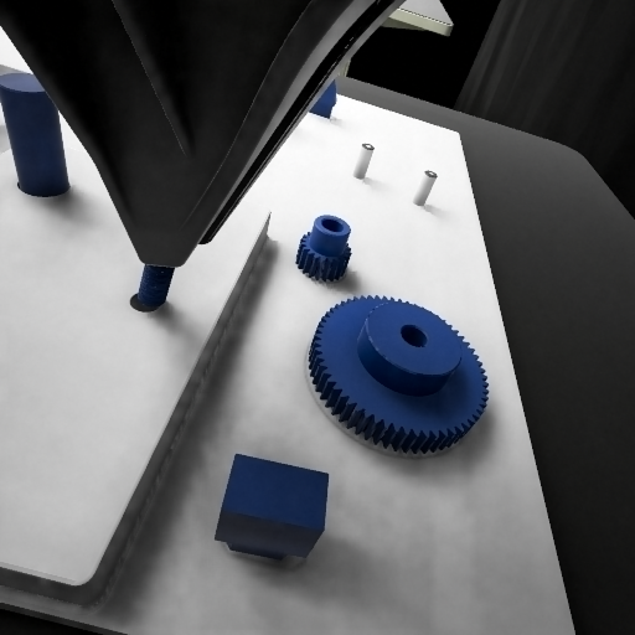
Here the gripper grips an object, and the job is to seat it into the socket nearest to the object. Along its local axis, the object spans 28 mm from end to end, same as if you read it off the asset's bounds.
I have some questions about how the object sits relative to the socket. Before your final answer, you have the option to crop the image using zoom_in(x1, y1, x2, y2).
zoom_in(80, 210, 210, 340)
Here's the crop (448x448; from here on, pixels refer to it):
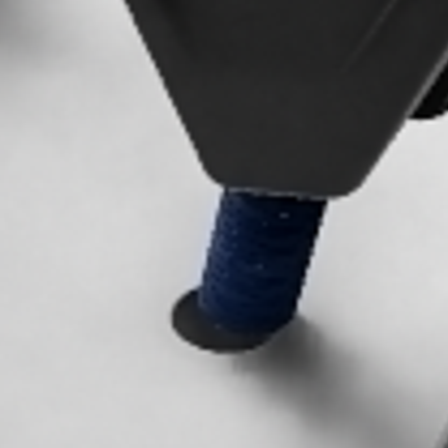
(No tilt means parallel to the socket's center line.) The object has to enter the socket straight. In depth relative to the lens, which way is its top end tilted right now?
Toward the lens
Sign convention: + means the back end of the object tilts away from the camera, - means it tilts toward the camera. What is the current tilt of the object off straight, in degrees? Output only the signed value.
-6
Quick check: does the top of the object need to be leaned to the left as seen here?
Yes.
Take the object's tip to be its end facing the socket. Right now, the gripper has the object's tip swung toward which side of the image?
Left
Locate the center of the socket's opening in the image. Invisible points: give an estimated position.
(227, 315)
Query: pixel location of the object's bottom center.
(247, 302)
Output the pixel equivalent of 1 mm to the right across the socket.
12.1
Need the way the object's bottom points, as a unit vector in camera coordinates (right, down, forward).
[-0.42, 0.62, 0.67]
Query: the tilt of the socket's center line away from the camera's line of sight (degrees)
47
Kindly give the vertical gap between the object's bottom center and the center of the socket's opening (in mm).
1.9
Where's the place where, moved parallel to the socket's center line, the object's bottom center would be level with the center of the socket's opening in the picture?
(247, 318)
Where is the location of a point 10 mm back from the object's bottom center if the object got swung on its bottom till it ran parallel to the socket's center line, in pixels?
(246, 215)
